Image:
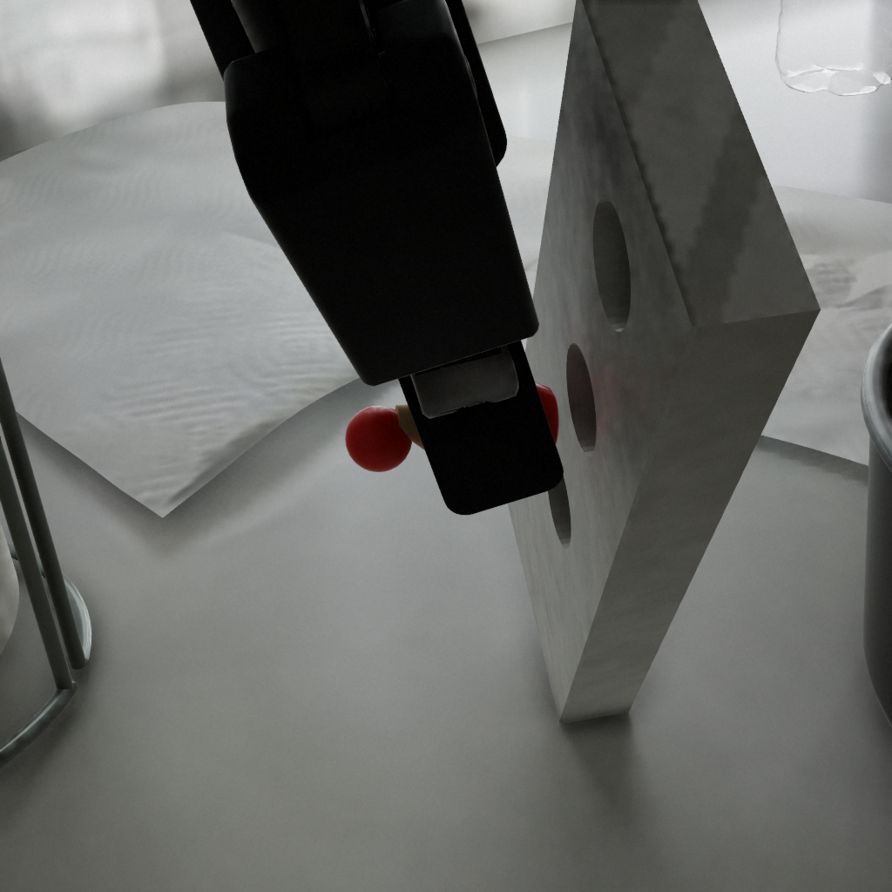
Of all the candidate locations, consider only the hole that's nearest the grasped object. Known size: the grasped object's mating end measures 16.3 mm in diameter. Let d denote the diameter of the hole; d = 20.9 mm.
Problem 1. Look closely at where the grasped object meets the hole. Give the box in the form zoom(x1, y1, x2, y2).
zoom(300, 220, 660, 580)
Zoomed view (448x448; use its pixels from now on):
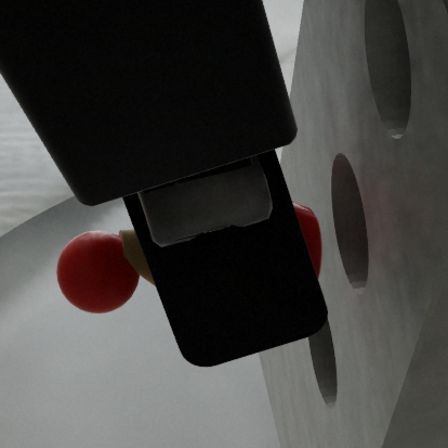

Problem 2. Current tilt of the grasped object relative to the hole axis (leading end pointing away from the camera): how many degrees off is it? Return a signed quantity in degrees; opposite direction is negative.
4

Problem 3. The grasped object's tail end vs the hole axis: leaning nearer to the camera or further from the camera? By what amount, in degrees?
4° nearer

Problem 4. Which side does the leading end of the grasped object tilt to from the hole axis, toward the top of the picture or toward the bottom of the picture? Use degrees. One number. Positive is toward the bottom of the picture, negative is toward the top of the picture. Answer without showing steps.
8

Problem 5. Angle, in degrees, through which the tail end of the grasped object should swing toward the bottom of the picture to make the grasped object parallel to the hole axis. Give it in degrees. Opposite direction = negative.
8

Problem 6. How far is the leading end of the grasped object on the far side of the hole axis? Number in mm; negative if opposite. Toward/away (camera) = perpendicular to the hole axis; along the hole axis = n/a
1.6
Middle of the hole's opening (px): (349, 223)
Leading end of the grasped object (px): (312, 250)
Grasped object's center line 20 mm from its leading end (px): (180, 251)
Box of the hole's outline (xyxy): [331, 152, 368, 293]
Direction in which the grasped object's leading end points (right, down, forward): [0.98, -0.01, 0.19]
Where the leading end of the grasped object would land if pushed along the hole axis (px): (350, 244)
